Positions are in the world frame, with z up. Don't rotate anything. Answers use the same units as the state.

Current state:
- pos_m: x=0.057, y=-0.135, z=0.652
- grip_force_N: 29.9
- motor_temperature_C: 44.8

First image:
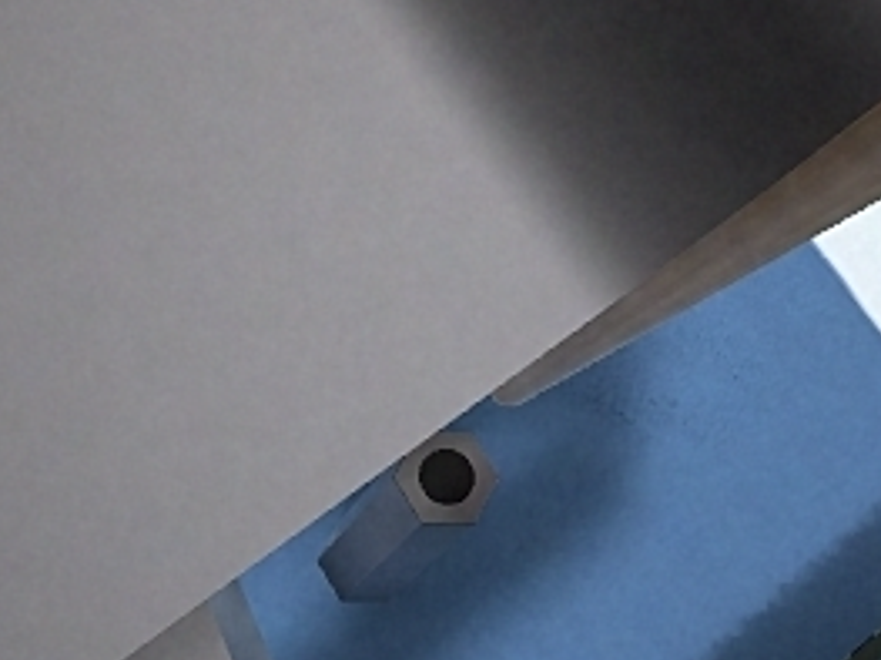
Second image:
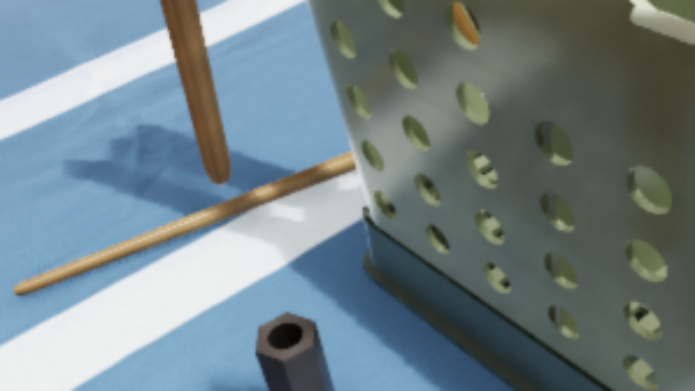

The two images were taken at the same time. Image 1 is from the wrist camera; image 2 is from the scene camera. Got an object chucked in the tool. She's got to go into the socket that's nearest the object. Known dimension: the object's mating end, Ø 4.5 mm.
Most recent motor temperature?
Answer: 44.8 C
